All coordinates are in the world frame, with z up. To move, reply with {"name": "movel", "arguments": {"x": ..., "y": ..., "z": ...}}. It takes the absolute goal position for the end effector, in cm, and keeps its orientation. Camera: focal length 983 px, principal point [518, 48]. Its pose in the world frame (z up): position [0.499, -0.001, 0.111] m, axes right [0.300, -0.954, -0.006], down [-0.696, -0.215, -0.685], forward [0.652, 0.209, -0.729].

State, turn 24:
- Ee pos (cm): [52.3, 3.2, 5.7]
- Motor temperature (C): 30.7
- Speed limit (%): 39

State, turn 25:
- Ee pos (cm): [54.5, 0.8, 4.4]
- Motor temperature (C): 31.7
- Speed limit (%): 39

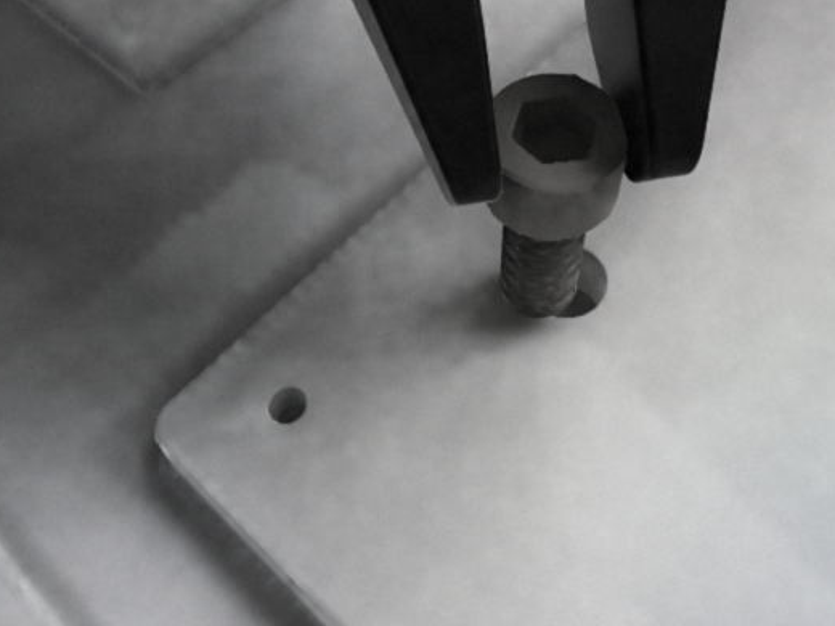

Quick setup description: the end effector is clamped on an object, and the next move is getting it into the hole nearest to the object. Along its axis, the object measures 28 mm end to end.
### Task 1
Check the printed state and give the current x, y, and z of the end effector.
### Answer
[54.5, 0.8, 4.4]

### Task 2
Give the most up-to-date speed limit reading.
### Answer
39%

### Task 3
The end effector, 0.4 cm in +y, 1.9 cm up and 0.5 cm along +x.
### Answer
{"name": "movel", "arguments": {"x": 55.0, "y": 1.2, "z": 6.3}}
